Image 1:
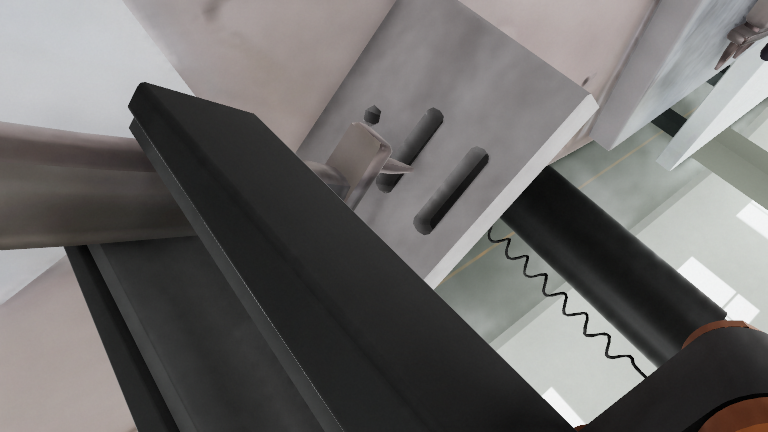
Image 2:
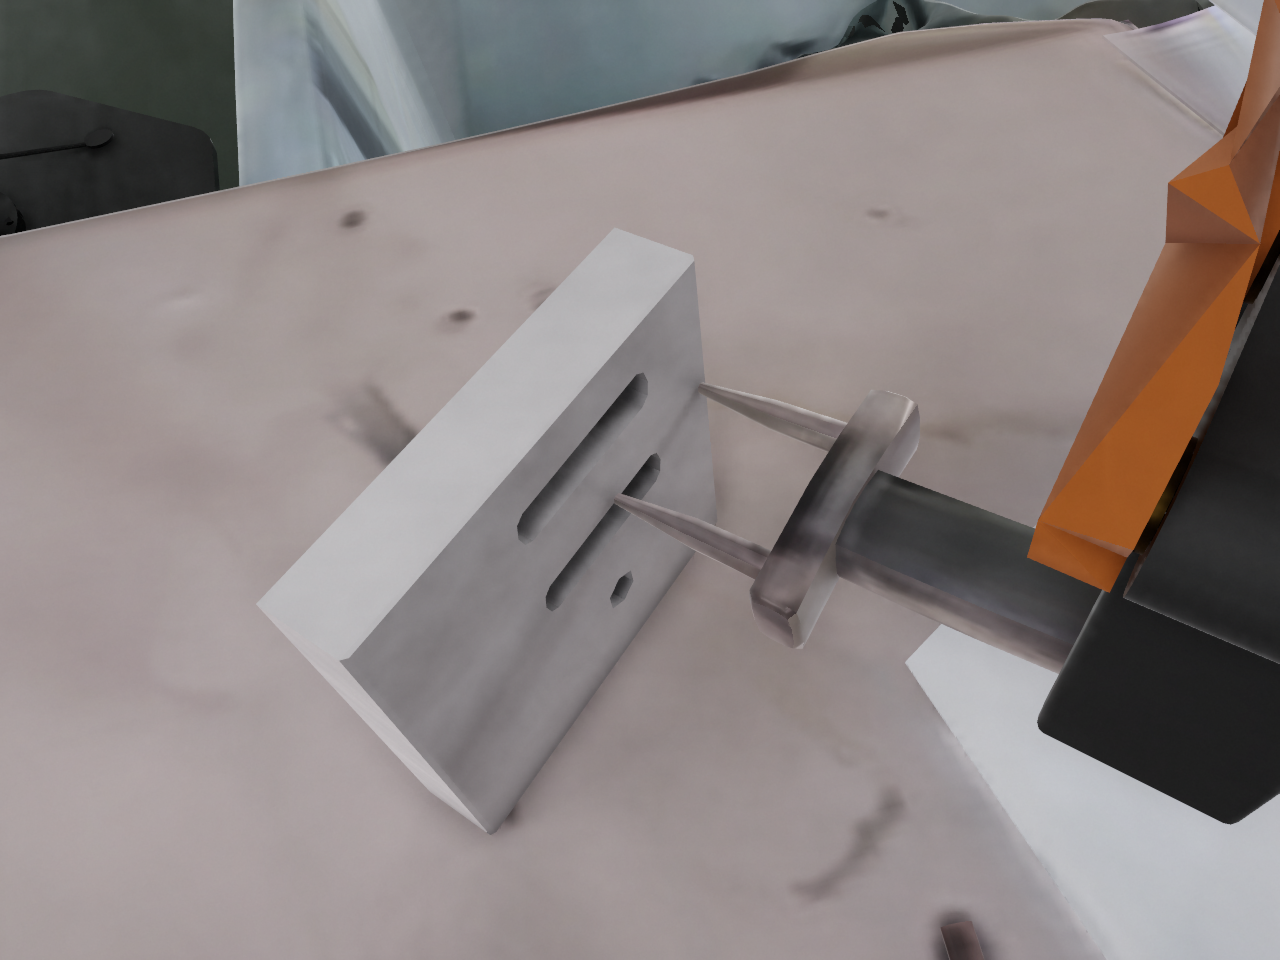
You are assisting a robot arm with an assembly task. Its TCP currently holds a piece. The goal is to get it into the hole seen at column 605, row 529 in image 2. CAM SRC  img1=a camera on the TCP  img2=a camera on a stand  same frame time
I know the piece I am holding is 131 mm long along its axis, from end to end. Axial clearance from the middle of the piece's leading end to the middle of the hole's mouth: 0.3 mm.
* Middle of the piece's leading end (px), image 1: (388, 200)
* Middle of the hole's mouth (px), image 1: (408, 151)
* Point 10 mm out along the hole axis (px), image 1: (391, 146)
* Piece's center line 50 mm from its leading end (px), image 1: (274, 197)
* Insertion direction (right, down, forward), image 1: [0.54, 0.05, 0.84]
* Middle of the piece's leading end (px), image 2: (659, 440)
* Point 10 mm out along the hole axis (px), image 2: (660, 557)
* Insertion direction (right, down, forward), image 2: [-0.82, -0.40, 0.40]
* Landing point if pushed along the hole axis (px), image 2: (657, 439)
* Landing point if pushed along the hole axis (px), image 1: (388, 200)
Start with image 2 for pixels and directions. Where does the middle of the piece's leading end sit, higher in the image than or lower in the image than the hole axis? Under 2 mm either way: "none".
Higher
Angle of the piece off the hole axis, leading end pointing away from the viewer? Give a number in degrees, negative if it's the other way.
5
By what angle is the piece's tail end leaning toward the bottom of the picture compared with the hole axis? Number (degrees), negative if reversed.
-3
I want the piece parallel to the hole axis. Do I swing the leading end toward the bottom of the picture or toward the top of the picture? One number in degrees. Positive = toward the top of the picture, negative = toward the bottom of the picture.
3
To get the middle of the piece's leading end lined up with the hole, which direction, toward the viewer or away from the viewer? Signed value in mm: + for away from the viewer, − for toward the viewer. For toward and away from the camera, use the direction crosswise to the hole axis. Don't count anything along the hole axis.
-3
